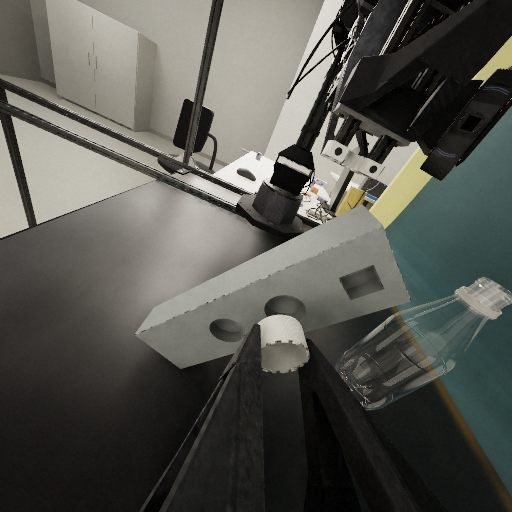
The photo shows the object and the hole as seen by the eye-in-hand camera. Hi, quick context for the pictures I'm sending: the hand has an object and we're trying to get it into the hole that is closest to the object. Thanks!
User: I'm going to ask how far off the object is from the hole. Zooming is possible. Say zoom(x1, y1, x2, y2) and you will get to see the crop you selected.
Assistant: zoom(210, 260, 370, 420)
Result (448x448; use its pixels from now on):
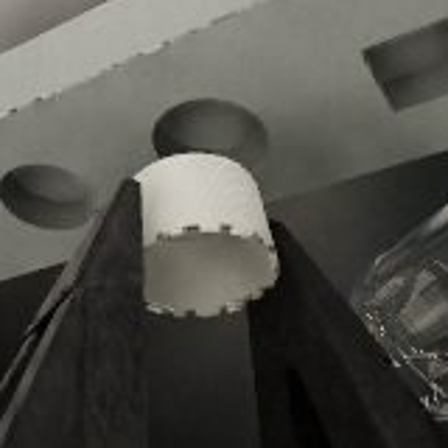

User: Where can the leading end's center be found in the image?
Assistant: (189, 196)

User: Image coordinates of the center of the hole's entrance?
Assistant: (209, 141)

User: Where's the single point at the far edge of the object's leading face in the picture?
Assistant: (189, 237)

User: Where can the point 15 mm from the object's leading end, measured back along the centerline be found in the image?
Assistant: (199, 260)

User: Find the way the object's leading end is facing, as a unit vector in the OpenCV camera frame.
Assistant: [-0.03, -0.53, 0.85]

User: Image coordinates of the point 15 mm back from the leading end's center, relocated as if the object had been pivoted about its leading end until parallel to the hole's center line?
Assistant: (187, 259)

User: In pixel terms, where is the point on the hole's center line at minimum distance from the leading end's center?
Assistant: (210, 226)

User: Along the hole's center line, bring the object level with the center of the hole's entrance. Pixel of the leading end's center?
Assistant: (192, 113)

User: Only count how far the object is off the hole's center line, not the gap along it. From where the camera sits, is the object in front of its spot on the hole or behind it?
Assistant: in front

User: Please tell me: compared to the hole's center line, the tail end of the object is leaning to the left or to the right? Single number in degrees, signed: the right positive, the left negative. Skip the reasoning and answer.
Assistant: 9

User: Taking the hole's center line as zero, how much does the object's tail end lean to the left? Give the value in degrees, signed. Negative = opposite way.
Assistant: -9
